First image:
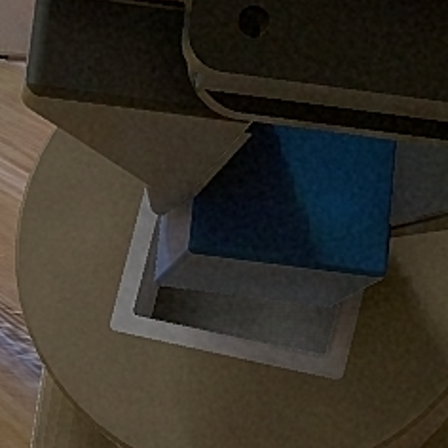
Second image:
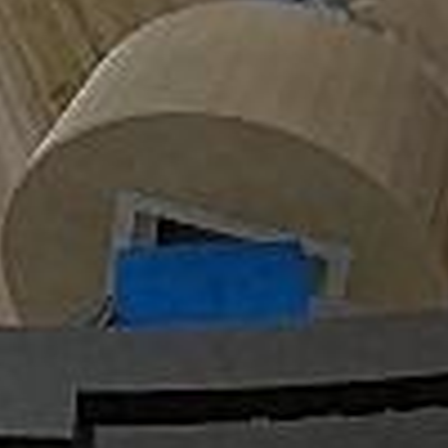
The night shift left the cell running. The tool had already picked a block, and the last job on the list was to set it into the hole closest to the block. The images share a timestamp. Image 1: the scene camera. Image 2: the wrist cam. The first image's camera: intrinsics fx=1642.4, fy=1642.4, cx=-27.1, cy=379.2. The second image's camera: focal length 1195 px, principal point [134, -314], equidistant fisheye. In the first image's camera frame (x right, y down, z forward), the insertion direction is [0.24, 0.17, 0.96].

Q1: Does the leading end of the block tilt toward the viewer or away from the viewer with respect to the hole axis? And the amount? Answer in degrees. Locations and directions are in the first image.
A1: 8 degrees away

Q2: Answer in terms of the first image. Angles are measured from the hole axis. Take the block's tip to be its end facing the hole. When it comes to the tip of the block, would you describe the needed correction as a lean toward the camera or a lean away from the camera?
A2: Toward

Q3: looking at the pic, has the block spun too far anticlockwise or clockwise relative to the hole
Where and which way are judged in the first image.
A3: anticlockwise

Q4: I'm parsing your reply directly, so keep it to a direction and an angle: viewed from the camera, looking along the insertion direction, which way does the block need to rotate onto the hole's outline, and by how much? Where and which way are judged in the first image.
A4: clockwise 8°

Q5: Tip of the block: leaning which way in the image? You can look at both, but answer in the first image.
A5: Left

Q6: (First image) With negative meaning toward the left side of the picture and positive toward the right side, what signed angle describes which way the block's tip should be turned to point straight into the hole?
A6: +16°

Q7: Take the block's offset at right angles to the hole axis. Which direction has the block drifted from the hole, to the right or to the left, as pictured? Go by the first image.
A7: It has drifted to the right.

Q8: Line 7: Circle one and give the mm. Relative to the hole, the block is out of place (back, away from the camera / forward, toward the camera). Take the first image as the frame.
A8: Back, away from the camera, 3 mm

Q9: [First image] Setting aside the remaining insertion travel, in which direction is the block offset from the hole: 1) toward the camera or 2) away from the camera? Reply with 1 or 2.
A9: 2
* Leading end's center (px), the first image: [251, 208]
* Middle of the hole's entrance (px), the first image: [251, 241]
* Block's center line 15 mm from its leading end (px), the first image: [278, 184]
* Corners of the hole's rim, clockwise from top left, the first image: [179, 130], [373, 165], [326, 357], [132, 314]
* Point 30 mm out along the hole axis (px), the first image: [233, 181]
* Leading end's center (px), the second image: [209, 308]
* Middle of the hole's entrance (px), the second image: [218, 305]
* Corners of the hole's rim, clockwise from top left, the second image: [134, 209], [330, 258], [296, 392], [118, 344]
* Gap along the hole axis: 5 mm
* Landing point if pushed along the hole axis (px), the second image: [218, 288]
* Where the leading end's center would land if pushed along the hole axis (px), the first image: [253, 217]

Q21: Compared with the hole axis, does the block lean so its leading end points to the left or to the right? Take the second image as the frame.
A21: Left

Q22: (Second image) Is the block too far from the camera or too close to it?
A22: Too close to the camera, by 3 mm.
